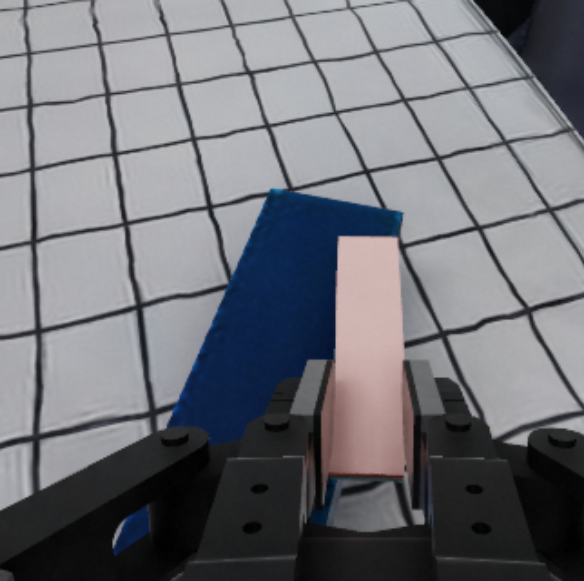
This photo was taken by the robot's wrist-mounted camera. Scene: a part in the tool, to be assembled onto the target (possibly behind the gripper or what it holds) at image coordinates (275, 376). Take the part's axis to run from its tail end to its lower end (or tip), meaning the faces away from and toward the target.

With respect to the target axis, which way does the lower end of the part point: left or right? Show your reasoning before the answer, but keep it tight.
Lower end at (368, 351)
10 mm back along its center line: (367, 338)
If it were straight, that would be at (369, 334)
The difference has a component of 2.5 px left
At about 3.54 px/mm, that's 2.5 / 3.54 = 0.7 mm
Its tail end leans asin(0.7 / 10) = 4° that way, so its lower end points right
Final answer: right
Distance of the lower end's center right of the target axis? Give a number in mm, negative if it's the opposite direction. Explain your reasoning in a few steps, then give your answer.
Lower end at (368, 351), target at (275, 376)
Gap along the axis ≈ 15.1 mm
Pushed straight on, it lands at (366, 374)
Its miss has a component of 90.8 px right
Scale that way ≈ 3.18 px/mm
Offset = 90.8 / 3.18 = 28.6 mm
Final answer: 28.6
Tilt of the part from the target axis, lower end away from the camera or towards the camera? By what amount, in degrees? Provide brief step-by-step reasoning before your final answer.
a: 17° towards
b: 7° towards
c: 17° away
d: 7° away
Lower end at (368, 351)
10 mm back along its center line: (367, 338)
If it were straight, that would be at (369, 334)
The difference has a component of 4.1 px towards the camera
At about 3.1 px/mm, that's 4.1 / 3.1 = 1.3 mm
Its tail end leans asin(1.3 / 10) = 7° that way, so its lower end points away from the camera
Final answer: d
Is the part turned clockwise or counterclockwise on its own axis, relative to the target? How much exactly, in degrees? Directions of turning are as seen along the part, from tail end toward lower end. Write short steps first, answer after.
Across its lower end, its midline runs from (335, 351) to (401, 351)
Matched to the target, that would run from (336, 344) to (400, 358)
So it's rolled about 12° counterclockwise
Final answer: counterclockwise, 12°
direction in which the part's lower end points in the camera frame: [0.02, 0.45, 0.89]
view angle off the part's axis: 21°
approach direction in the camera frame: [-0.04, 0.57, 0.82]
